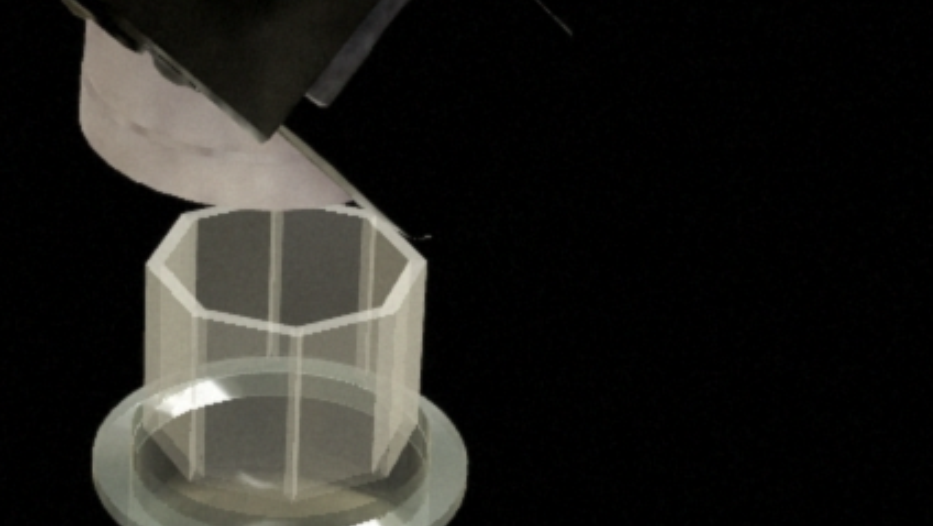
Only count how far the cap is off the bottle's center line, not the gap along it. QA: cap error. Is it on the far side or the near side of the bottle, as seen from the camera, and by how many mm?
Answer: Near side, 0.9 mm
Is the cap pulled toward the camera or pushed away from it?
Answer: pulled
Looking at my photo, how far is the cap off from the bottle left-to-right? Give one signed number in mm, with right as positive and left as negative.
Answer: -3.1 mm
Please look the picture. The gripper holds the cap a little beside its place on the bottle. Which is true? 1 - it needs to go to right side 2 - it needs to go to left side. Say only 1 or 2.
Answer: 1
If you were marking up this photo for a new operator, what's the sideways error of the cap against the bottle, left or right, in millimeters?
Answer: Left, 3.1 mm
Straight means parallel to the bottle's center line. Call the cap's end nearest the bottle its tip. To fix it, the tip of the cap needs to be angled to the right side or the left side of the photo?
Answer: It needs to be angled to the right side.
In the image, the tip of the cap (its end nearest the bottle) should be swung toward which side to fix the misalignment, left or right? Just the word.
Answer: right
